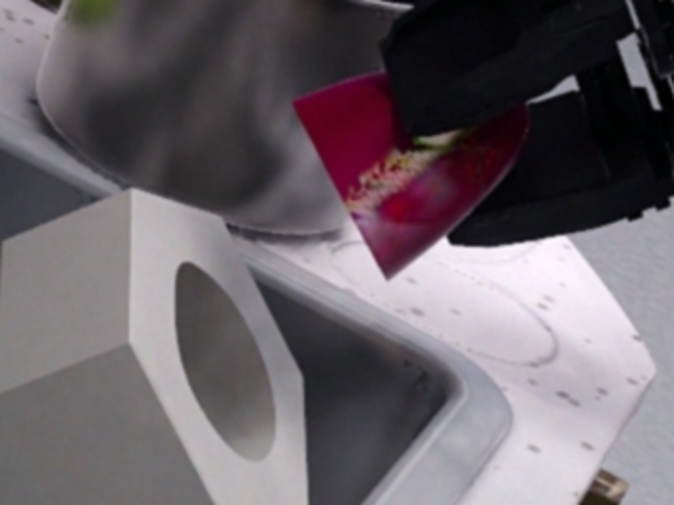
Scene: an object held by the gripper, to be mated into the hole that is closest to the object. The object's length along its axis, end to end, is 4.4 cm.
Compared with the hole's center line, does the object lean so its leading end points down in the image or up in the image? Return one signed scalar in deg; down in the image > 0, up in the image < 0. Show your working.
Leading end at (339, 191)
20 mm back along its center line: (422, 147)
If it were straight, that would be at (423, 158)
The difference has a component of 11.0 px up in the image
At about 4.76 px/mm, that's 11.0 / 4.76 = 2.3 mm
Its tail end leans asin(2.3 / 20) = 7° that way, so its leading end points down in the image
Final answer: 7

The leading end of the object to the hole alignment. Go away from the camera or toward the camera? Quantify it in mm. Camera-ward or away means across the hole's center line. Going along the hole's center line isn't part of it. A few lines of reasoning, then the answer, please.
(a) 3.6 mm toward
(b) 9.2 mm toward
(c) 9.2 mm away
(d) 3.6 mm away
Leading end at (339, 191), hole at (224, 360)
Gap along the axis ≈ 34.8 mm
Pushed straight in, it lands at (197, 248)
Its miss has a component of 16.3 px away from the camera
Scale that way ≈ 1.77 px/mm
Offset = 16.3 / 1.77 = 9.2 mm
Final answer: b

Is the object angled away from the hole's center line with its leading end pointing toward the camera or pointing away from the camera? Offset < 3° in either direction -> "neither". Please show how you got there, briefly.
If it were straight, the object would be seen about 71° from end-on
It's seen about 89° from end-on
Its tail end leans 89 - 71 = 18° away from the camera, so its leading end points toward the camera
Final answer: toward

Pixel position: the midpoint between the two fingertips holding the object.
(414, 144)

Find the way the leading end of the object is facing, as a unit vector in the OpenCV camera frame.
[-0.88, 0.47, 0.00]
